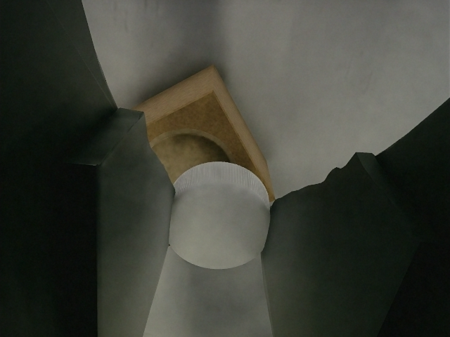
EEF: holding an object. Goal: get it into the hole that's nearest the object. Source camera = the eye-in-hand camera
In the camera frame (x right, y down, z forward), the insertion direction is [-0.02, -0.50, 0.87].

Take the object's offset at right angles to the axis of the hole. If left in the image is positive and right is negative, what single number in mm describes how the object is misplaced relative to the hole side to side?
-10 mm
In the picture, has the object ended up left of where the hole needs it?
No
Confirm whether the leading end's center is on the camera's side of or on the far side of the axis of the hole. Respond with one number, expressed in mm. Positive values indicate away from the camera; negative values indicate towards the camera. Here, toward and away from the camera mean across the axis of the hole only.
-2
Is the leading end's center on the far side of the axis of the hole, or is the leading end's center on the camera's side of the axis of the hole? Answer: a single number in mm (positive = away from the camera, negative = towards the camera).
-2
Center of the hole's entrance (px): (187, 173)
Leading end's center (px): (218, 205)
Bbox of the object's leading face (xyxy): [168, 161, 269, 244]
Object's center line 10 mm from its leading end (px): (218, 227)
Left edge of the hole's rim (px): (143, 171)
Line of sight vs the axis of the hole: 31°
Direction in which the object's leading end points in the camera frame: [0.00, -0.50, 0.87]
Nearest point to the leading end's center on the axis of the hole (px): (183, 210)
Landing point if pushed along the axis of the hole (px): (218, 169)
